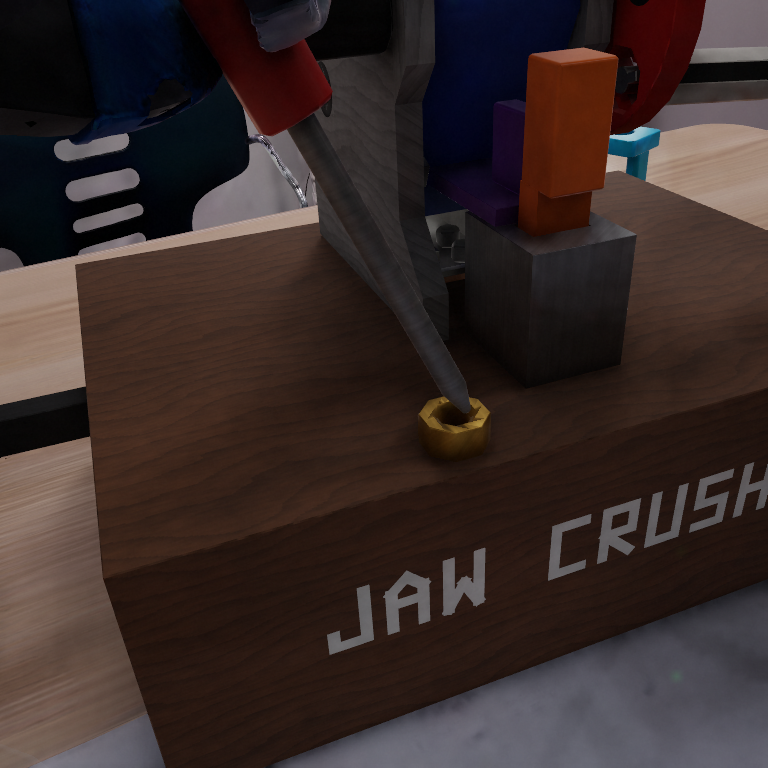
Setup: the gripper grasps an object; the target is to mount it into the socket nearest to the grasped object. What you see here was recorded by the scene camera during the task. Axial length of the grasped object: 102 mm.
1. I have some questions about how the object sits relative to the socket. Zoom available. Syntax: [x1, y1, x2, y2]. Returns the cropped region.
[330, 310, 530, 510]
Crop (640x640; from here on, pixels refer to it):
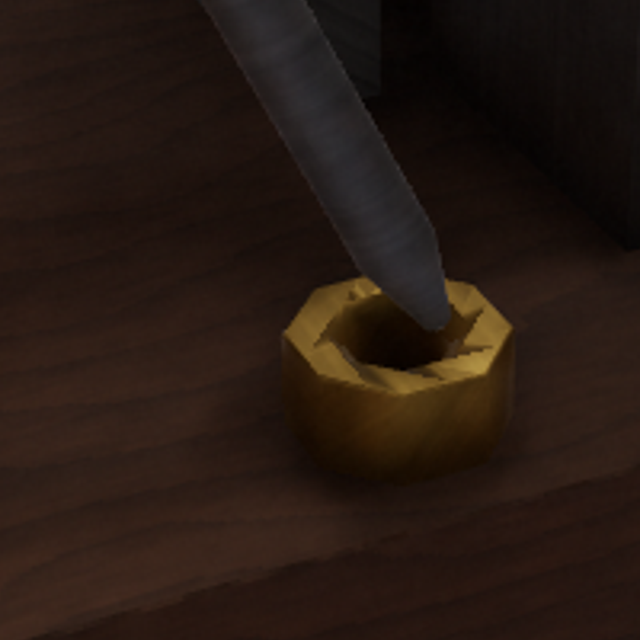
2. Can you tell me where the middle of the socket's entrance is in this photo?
x=397, y=329
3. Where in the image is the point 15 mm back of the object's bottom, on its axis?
x=346, y=162
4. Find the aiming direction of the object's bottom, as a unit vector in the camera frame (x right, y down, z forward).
[0.48, 0.76, 0.44]
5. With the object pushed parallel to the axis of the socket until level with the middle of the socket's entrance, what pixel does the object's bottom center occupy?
x=439, y=357
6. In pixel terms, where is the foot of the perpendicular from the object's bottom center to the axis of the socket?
x=397, y=296
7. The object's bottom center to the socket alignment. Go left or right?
left
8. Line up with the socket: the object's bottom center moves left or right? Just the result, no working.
left
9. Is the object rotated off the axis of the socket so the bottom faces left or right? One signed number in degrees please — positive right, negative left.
26
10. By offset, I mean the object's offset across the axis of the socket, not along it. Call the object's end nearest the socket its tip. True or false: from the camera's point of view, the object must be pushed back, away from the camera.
True
